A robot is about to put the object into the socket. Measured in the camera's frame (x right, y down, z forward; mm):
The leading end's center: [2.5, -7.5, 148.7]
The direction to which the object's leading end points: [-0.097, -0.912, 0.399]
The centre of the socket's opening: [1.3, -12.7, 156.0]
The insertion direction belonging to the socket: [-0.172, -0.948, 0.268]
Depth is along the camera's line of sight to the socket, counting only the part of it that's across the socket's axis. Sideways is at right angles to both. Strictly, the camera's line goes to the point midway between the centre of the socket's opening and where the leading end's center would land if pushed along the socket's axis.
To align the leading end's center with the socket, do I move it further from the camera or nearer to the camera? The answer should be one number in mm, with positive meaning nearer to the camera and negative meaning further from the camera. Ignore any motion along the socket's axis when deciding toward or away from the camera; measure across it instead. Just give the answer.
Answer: -5.6
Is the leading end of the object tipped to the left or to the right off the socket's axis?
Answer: right
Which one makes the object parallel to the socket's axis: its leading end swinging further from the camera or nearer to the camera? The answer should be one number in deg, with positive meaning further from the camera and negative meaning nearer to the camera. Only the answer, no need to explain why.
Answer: -8
